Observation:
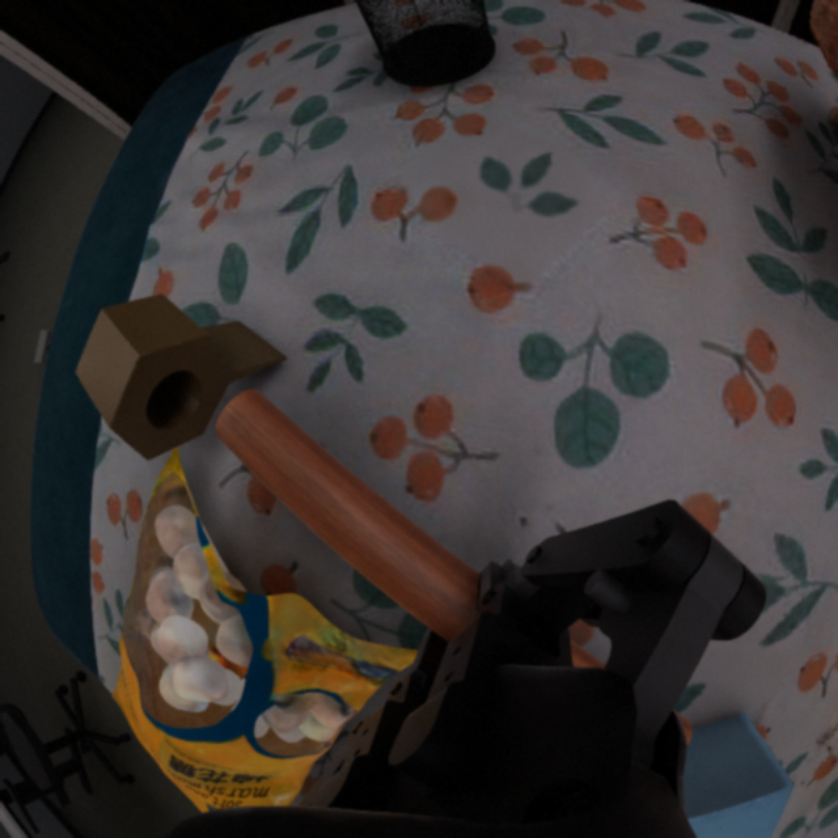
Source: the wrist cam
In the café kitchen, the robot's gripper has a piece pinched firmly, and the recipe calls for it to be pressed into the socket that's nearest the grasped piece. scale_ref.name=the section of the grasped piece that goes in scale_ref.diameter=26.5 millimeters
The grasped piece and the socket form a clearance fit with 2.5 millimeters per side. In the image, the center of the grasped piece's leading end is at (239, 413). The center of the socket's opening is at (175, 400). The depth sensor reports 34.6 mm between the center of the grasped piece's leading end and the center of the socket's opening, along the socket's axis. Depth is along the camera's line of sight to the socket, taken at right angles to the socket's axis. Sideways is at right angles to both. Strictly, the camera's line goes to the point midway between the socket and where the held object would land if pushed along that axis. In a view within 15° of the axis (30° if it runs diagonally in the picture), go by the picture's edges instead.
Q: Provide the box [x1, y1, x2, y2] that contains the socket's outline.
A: [146, 370, 201, 429]

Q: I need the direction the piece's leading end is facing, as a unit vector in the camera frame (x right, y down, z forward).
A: [-0.78, -0.61, 0.15]

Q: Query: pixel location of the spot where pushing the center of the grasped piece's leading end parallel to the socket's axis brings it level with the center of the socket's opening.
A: (195, 372)

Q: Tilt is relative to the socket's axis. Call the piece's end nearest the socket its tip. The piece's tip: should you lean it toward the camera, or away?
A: away

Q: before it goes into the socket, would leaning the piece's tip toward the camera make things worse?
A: yes

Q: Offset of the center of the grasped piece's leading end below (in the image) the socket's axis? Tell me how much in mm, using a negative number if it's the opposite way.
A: -16.1

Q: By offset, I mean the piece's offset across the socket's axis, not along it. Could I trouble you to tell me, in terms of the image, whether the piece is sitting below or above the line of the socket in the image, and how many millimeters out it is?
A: Above, 16.1 mm
